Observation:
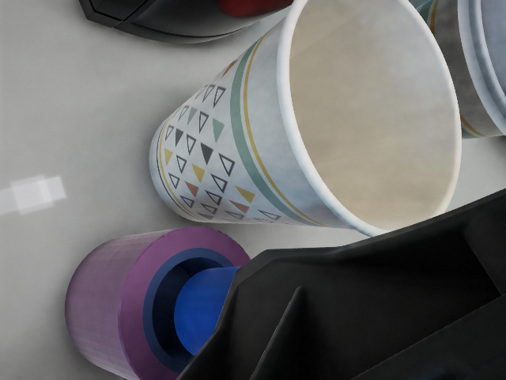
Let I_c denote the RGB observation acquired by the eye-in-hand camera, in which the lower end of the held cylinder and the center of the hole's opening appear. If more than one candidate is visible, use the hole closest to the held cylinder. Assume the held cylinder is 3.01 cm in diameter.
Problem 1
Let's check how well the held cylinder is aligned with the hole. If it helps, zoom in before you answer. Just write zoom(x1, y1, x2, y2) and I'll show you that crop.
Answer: zoom(70, 180, 270, 380)
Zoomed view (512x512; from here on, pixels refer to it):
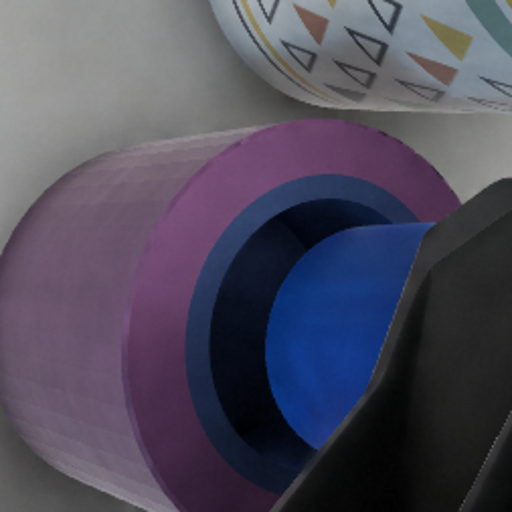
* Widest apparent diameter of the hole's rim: 274 px
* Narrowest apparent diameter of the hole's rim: 223 px
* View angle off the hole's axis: 32°
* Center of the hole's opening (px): x=329, y=332
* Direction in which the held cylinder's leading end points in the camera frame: [-0.56, 0.15, 0.81]
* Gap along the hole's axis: 7.1 mm
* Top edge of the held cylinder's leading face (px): x=381, y=227
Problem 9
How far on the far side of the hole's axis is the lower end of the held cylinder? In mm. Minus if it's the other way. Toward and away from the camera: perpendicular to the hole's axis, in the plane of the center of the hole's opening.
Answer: 1.6
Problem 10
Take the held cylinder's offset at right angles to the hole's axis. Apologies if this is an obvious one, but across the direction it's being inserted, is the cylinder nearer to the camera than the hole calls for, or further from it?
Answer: further
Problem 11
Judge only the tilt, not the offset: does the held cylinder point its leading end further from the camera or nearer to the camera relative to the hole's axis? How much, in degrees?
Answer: 3° further
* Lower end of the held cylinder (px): x=366, y=340
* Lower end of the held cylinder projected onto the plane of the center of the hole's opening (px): x=338, y=337
